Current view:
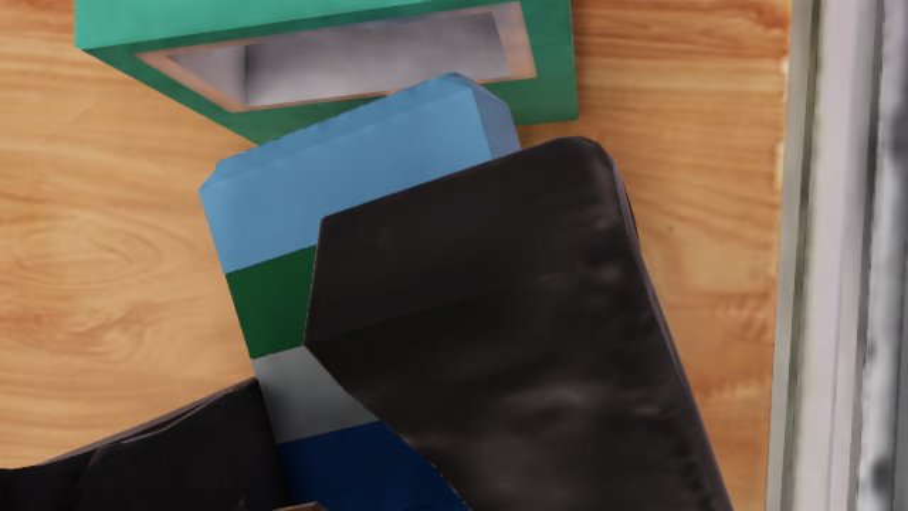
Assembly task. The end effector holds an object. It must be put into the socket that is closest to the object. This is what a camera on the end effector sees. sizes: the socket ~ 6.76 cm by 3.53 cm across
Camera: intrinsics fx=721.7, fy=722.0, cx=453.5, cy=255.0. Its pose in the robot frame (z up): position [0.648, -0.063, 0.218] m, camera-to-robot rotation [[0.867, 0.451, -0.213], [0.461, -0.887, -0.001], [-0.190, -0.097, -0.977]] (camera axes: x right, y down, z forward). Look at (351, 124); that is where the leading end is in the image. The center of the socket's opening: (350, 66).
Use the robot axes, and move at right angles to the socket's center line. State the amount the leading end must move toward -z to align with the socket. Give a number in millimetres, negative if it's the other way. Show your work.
Move to the right ≈ 0.2 mm, along [0.81, 0.49, -0.31]
Move further from the camera ≈ -3.7 mm, along [-0.27, -0.16, -0.95]
z: 0.2 × -0.31 + -3.7 × -0.95 = 3.5 mm
Answer: -3.5

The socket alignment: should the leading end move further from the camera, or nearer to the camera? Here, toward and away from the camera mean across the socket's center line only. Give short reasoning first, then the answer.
Leading end at (351, 124), socket at (350, 66)
Gap along the axis ≈ 12.0 mm
Pushed straight in, it lands at (349, 72)
Its miss has a component of 6.2 px further from the camera
Scale that way ≈ 1.66 px/mm
Offset = 6.2 / 1.66 = 3.7 mm
Answer: nearer

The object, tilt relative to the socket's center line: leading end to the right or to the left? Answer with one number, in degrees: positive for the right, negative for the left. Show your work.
Leading end at (351, 124)
10 mm back along its center line: (364, 167)
If it were straight, that would be at (353, 168)
The difference has a component of 11.5 px to the right
At about 4.54 px/mm, that's 11.5 / 4.54 = 2.5 mm
Its rear end leans asin(2.5 / 10) = 14° that way, so its leading end points to the left
Answer: -14

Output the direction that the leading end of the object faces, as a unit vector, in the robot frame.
[-0.68, 0.72, 0.16]

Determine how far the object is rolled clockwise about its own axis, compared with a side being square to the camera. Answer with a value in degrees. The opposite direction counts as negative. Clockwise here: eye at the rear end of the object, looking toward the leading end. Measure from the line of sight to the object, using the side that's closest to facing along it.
-22

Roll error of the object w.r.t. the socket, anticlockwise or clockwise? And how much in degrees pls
8° anticlockwise

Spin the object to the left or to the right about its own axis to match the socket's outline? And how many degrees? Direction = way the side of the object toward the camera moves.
8° right

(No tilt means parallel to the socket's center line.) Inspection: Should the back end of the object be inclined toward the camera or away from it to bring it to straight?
The back end should be inclined 5° toward the camera.

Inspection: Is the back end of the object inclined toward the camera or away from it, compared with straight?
The back end is inclined 5° away from the camera.

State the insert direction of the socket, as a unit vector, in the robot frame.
[-0.52, 0.86, 0.00]

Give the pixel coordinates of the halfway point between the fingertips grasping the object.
(419, 324)

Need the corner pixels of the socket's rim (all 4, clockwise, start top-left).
(164, 55), (491, 11), (512, 75), (245, 107)

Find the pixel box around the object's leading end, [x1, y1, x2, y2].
[205, 68, 490, 167]

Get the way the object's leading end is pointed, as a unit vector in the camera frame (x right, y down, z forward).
[-0.29, -0.96, -0.01]

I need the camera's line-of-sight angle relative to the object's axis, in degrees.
78

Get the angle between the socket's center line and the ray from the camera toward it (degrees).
69
